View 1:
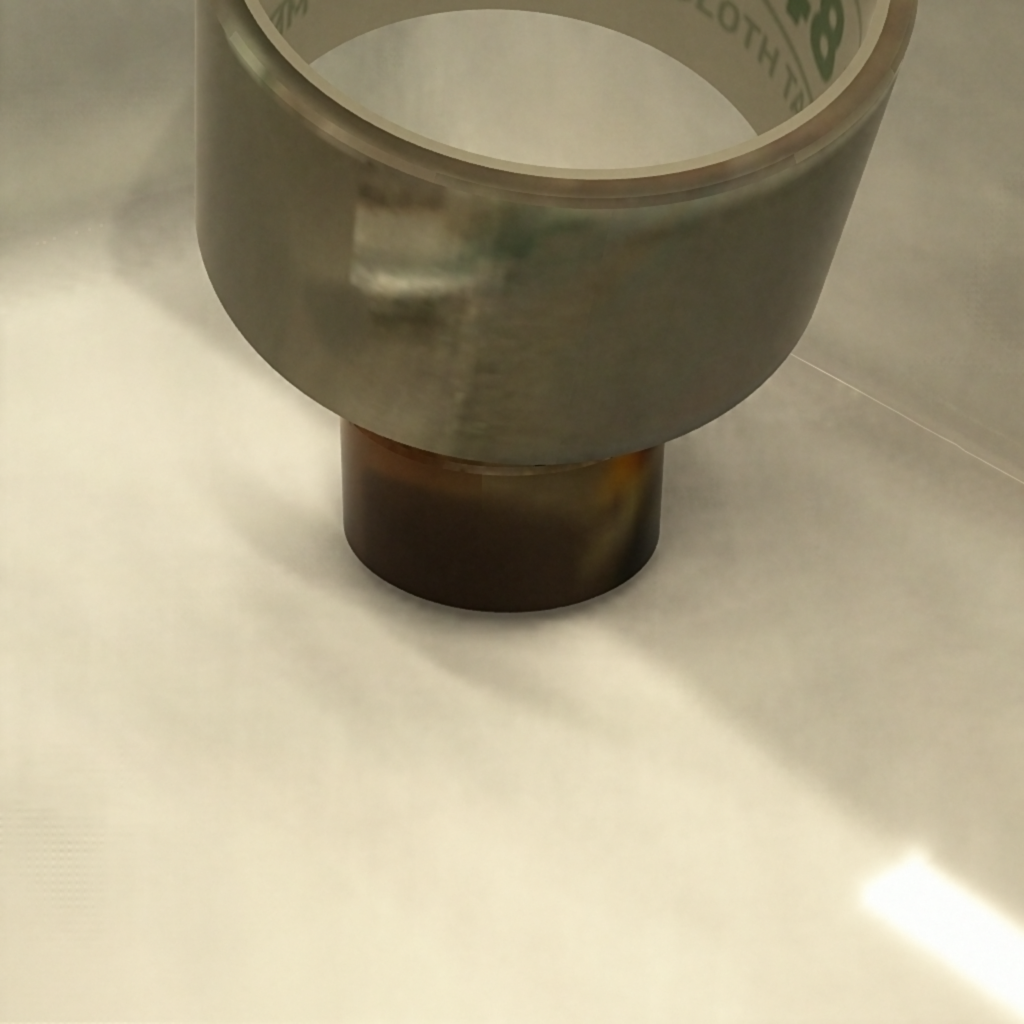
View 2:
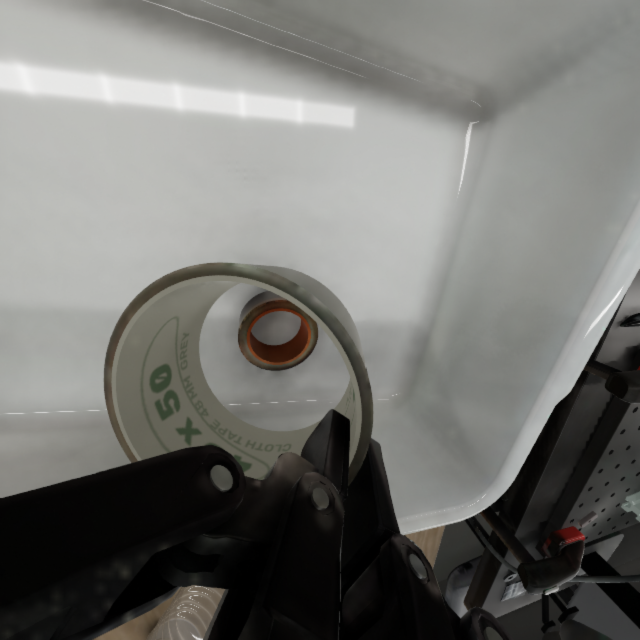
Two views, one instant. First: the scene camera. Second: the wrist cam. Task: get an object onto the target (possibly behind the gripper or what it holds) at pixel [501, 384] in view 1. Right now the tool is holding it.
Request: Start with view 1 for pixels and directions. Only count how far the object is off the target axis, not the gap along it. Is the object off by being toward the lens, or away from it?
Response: Toward the lens, 7.3 mm.
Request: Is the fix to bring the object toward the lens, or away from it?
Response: Away from the lens, 7.3 mm.
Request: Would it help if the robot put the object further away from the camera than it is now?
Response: Yes
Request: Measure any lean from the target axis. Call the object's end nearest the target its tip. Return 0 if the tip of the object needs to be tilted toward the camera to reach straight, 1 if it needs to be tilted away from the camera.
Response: 0
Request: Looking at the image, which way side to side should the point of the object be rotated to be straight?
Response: Right
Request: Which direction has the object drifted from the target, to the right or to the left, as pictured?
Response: It has drifted to the right.
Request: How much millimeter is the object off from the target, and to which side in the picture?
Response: 1.6 mm to the right
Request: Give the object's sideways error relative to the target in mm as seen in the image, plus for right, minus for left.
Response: +1.6 mm
